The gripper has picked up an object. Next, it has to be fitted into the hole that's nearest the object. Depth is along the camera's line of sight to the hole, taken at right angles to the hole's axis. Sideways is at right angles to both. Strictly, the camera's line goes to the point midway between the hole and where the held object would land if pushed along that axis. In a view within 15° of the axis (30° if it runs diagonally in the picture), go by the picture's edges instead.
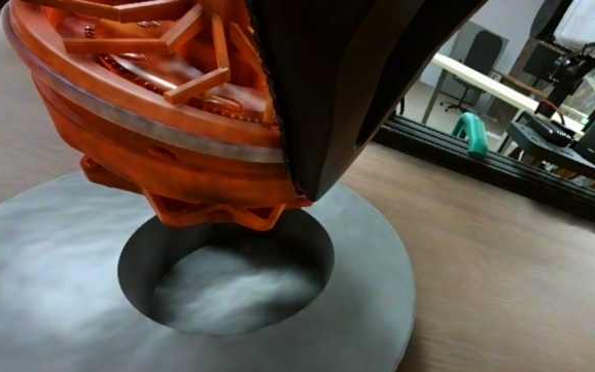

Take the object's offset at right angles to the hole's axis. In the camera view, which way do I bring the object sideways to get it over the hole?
To the right
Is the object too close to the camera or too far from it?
Too far
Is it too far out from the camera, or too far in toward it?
Too far out from the camera, 13 mm.
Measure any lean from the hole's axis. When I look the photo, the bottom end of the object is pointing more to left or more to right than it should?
left
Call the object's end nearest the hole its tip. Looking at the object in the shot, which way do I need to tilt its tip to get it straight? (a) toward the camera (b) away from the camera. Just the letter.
a
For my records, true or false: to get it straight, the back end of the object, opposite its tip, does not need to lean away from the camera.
False
